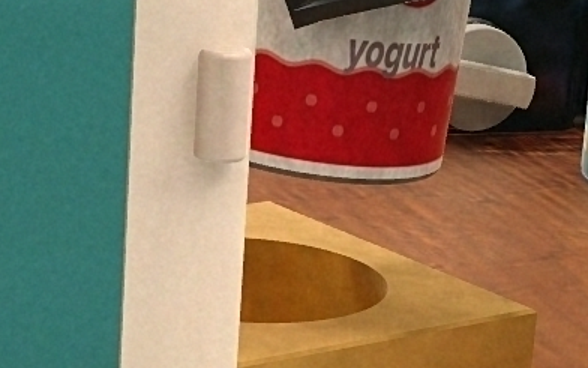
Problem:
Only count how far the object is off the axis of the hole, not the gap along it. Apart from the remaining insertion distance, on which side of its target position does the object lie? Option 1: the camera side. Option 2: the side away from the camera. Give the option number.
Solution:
1
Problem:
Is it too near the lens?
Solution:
Yes
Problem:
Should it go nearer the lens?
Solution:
No
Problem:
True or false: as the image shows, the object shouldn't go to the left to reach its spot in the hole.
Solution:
False
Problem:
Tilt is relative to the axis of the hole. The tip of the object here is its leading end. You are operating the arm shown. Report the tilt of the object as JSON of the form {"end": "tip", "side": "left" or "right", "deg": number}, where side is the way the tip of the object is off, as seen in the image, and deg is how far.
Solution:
{"end": "tip", "side": "left", "deg": 5}
